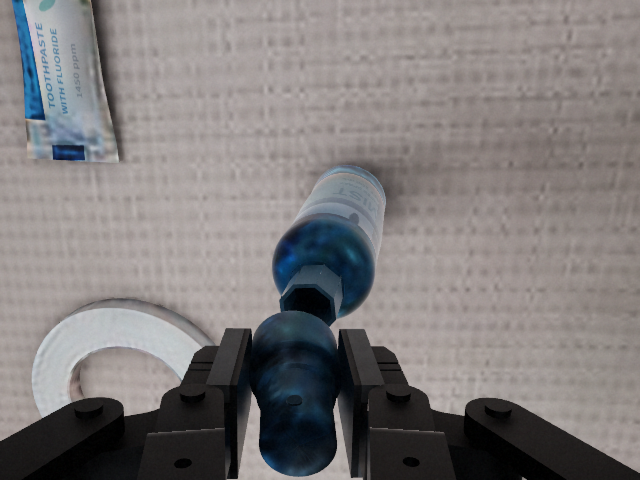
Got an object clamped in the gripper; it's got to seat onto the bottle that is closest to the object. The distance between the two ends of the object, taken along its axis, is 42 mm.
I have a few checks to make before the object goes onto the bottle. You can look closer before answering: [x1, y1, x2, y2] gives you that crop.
[150, 220, 400, 470]
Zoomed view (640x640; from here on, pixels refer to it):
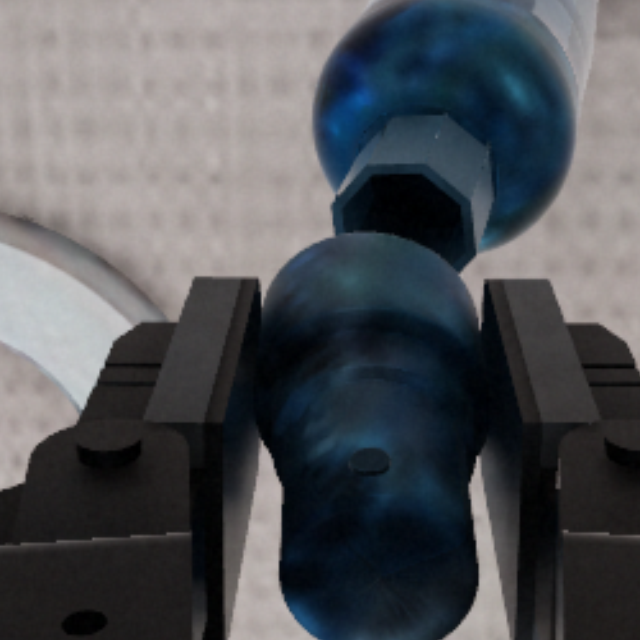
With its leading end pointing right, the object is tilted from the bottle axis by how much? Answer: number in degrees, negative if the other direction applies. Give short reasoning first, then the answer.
Leading end at (370, 324)
30 mm back along its center line: (368, 493)
If it were straight, that would be at (308, 484)
The difference has a component of 59.3 px right
At about 10.74 px/mm, that's 59.3 / 10.74 = 5.5 mm
Its rear end leans asin(5.5 / 30) = 11° that way, so its leading end points left
So: -11
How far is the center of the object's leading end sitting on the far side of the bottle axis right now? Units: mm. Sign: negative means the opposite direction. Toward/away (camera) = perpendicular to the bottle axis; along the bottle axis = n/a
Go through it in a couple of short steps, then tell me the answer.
Leading end at (370, 324), bottle at (403, 231)
Gap along the axis ≈ 19.1 mm
Pushed straight on, it lands at (399, 248)
Its miss has a component of 16.8 px away from the camera
Scale that way ≈ 7.16 px/mm
Offset = 16.8 / 7.16 = 2.3 mm
So: 2.3
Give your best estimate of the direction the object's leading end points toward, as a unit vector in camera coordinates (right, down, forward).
[-0.03, -0.35, 0.94]
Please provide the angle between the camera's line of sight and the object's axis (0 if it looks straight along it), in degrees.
31
